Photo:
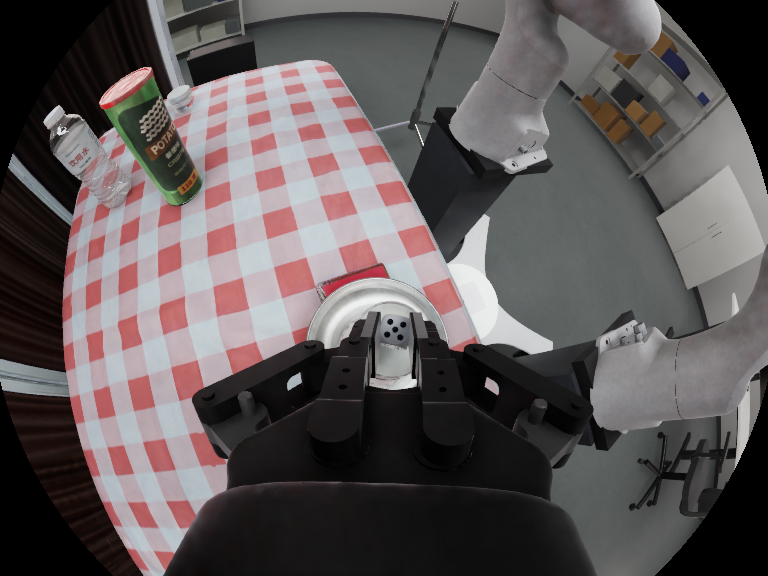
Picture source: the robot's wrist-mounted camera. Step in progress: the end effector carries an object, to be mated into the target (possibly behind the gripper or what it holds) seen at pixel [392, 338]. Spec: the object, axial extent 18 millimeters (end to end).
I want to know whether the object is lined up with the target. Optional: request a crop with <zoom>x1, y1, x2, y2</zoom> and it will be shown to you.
<zoom>310, 290, 430, 410</zoom>
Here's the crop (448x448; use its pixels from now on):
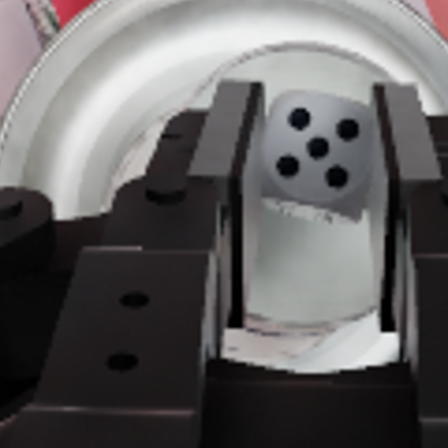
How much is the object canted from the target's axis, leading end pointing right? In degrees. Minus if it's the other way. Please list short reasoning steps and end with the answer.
Leading end at (318, 168)
10 mm back along its center line: (318, 157)
If it were straight, that would be at (332, 158)
The difference has a component of 13.4 px left
At about 6.26 px/mm, that's 13.4 / 6.26 = 2.1 mm
Its rear end leans asin(2.1 / 10) = 12° that way, so its leading end points right
So: +12
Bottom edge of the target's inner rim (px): (307, 324)
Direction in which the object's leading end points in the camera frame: [0.04, 0.34, 0.94]
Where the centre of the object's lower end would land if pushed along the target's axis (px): (302, 180)
